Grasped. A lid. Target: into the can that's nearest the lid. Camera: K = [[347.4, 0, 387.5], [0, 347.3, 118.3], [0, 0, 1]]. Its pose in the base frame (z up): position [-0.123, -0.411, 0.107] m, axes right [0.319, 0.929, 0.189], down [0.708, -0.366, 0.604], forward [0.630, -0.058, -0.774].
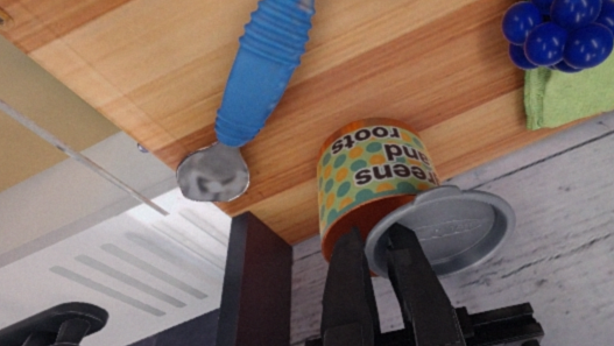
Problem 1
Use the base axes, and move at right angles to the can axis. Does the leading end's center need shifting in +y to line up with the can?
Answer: no
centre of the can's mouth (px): [390, 240]
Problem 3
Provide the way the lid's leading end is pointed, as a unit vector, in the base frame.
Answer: [-0.02, 0.02, -1.00]
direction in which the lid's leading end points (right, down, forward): [-0.17, -0.63, 0.76]
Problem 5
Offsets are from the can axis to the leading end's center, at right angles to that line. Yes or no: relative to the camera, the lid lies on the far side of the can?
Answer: No
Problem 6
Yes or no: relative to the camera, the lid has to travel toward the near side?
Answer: No
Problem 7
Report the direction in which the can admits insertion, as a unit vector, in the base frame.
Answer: [0.00, 0.00, -1.00]
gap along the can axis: 5.6 mm
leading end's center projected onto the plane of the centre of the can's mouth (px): [433, 219]
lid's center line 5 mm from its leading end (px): [440, 240]
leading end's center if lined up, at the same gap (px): [393, 251]
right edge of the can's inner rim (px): [454, 221]
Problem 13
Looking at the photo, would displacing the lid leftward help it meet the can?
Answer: Yes
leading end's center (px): [436, 230]
